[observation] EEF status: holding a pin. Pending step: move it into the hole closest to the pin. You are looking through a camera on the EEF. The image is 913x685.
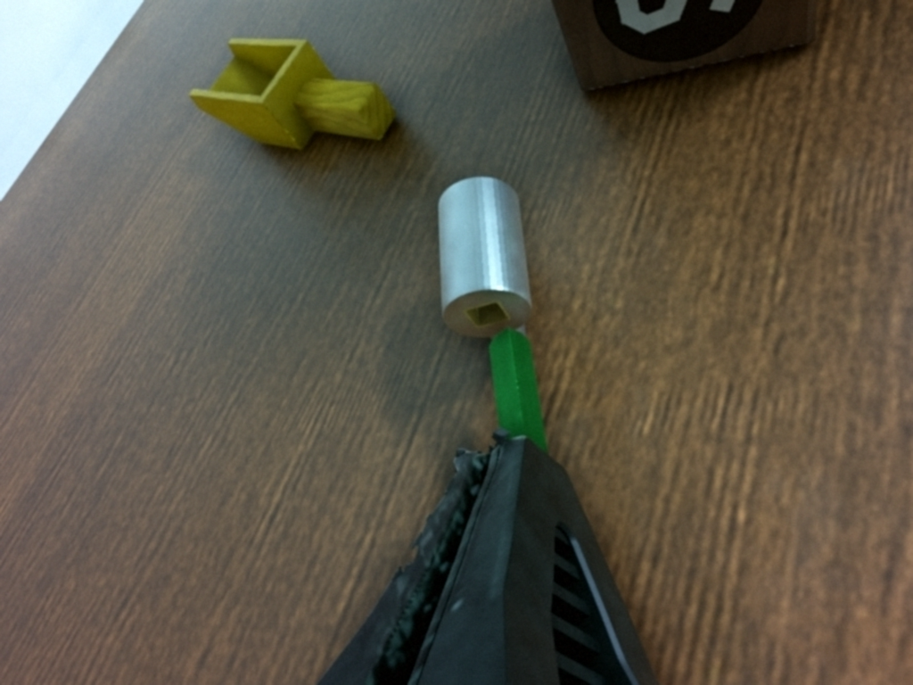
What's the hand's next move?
Swing the pin's back end 2.3 degrees left, pivoting on its leading end. Roll it 27.3 degrees clockwise, as seen from its back end. Move the pin 4 mm left. Then push it straight in.
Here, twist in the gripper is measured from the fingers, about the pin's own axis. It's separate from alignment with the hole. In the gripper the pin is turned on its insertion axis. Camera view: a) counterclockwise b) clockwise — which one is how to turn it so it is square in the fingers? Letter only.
b
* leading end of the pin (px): [507, 333]
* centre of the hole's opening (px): [487, 314]
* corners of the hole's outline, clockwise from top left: [465, 310], [496, 302], [508, 318], [478, 326]
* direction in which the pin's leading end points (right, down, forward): [-0.08, -0.86, 0.50]
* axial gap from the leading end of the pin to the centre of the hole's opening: 5 mm
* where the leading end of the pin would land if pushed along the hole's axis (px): [505, 312]
